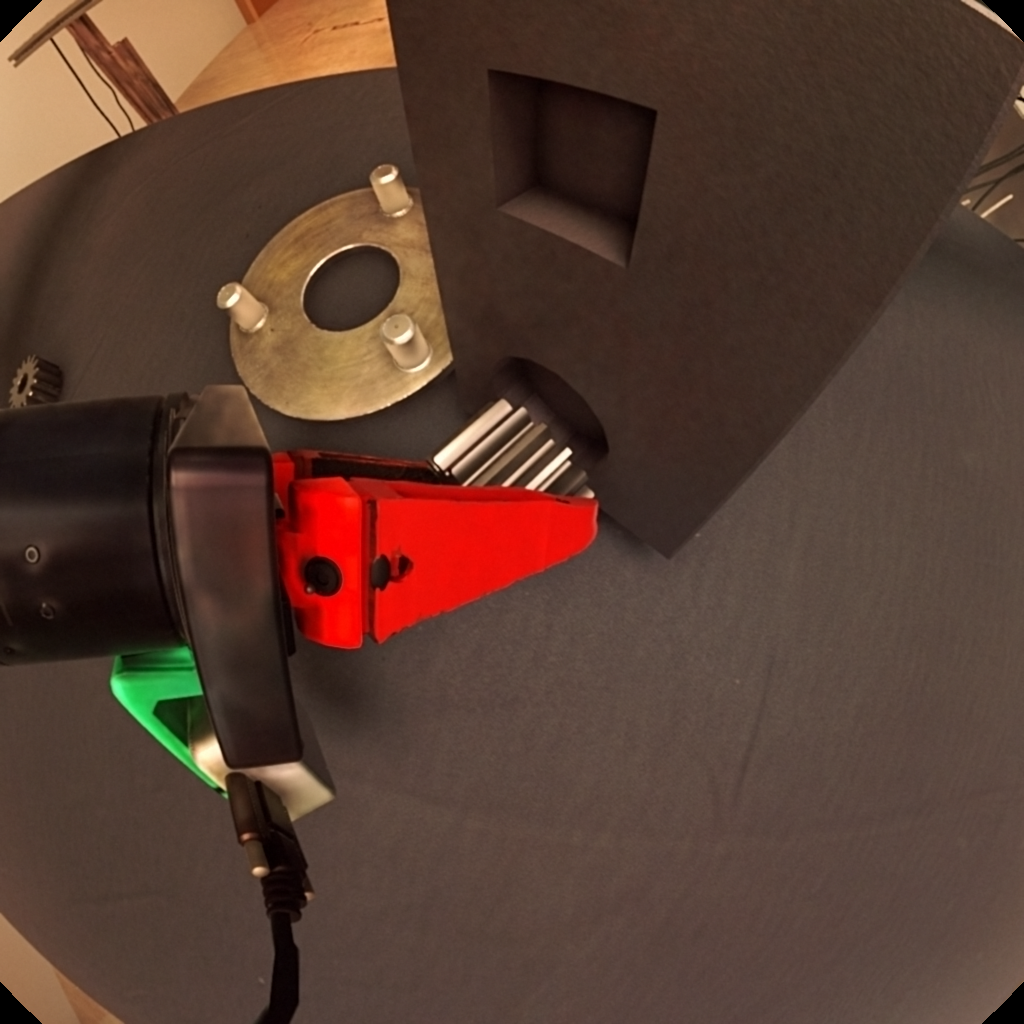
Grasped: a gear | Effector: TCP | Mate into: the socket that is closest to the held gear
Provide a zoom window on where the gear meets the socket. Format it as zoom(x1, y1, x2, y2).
zoom(460, 290, 710, 540)
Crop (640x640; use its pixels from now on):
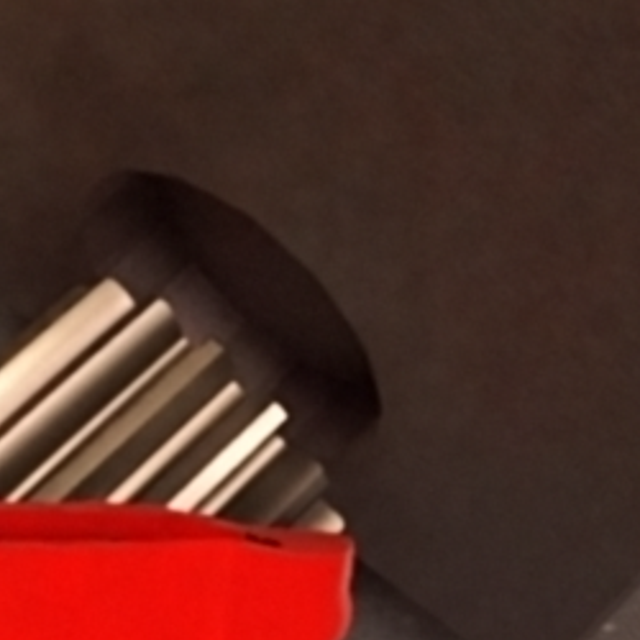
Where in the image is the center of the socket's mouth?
(224, 323)
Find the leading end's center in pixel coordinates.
(204, 425)
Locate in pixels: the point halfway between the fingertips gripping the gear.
(177, 494)
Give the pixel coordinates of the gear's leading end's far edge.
(164, 462)
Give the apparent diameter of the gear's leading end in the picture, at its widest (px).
377 px
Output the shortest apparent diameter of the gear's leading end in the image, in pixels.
125 px
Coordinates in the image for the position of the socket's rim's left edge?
(85, 195)
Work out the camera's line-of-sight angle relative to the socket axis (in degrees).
63 deg
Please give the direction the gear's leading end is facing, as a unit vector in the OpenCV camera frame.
[0.70, -0.68, 0.21]
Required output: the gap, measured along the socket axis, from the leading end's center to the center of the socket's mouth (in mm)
9.3 mm
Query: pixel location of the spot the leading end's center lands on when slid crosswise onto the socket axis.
(171, 376)
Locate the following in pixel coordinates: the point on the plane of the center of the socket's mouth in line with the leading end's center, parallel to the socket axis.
(254, 371)
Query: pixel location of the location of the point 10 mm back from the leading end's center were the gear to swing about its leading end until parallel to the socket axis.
(147, 486)
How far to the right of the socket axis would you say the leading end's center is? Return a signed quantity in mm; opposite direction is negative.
6.3
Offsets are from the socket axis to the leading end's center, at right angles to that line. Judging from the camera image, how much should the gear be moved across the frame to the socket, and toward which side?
6.3 mm toward the left
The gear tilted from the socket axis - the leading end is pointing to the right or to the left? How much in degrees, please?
right, 4 deg
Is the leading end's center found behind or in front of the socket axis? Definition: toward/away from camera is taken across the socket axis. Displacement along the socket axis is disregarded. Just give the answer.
behind
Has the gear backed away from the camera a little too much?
Yes
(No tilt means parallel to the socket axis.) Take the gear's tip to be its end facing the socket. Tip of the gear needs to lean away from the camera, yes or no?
Yes
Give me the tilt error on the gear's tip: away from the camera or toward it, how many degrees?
Toward the camera, 3°
